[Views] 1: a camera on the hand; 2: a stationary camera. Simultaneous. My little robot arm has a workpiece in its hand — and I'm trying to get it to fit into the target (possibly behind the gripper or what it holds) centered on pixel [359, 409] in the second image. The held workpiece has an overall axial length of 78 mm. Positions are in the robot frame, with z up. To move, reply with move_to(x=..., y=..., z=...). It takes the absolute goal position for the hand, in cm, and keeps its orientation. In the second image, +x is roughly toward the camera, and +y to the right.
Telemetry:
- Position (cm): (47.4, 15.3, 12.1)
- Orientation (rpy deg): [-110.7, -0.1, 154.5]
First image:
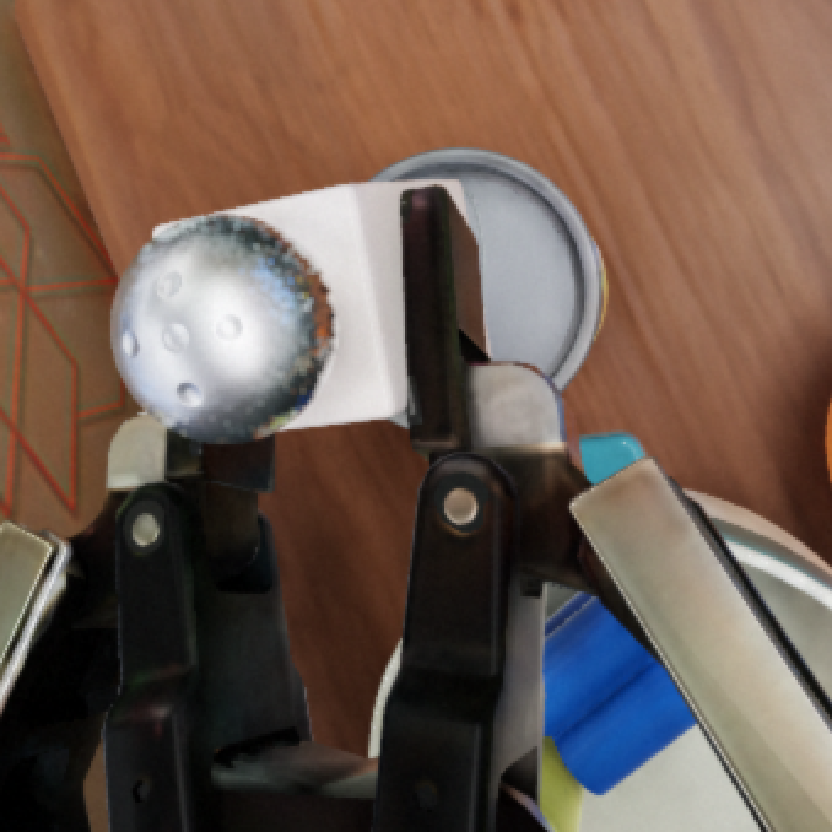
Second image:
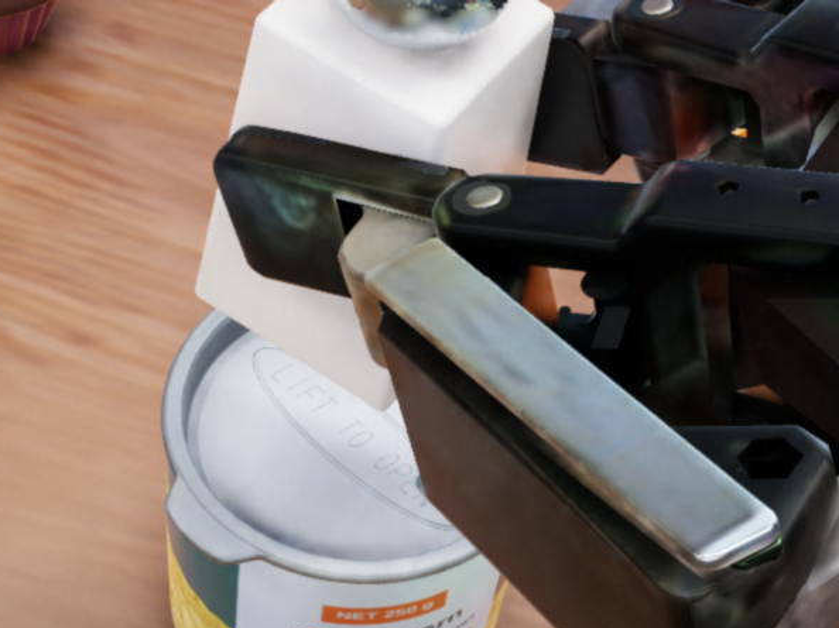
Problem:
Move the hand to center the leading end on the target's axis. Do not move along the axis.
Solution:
move_to(x=47.2, y=15.6, z=12.1)

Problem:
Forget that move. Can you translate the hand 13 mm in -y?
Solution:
move_to(x=47.4, y=14.0, z=12.1)

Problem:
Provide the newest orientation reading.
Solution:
[-110.7, -0.1, 154.5]
